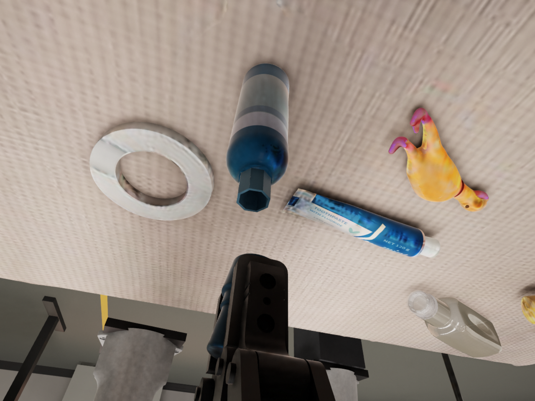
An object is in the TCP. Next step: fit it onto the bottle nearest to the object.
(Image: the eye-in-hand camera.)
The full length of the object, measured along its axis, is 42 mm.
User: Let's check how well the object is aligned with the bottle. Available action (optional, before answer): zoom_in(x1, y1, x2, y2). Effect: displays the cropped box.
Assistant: zoom_in(210, 150, 360, 300)
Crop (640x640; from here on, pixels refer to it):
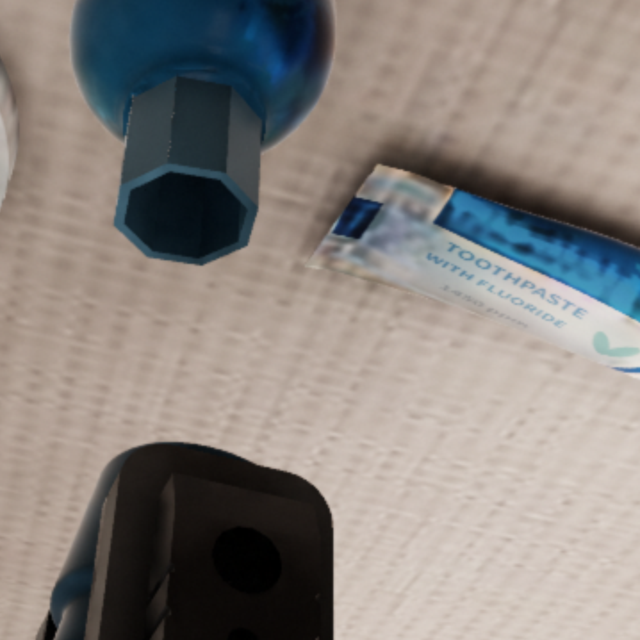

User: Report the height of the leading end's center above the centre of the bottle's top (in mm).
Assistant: 37.2 mm

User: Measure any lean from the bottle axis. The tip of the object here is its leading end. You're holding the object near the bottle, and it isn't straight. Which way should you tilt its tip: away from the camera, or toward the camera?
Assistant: toward

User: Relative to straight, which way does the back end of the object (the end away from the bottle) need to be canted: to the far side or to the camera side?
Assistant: Far side

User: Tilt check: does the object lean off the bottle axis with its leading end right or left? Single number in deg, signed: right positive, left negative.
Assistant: 12

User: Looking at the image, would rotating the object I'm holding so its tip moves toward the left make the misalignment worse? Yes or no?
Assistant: No

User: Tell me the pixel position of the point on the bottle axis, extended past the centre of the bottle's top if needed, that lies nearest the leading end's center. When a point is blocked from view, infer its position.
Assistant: (158, 465)

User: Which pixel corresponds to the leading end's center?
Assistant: (202, 506)

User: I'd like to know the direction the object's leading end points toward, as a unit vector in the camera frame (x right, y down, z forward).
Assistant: [0.24, -0.65, 0.73]

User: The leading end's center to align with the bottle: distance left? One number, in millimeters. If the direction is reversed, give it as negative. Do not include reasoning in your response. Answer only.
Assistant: 5.3

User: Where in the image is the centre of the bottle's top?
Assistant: (184, 217)

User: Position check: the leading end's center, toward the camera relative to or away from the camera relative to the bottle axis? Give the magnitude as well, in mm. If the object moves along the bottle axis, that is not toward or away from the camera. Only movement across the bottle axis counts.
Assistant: away, 7.7 mm

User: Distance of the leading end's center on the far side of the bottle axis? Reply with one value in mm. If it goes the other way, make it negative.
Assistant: 7.7
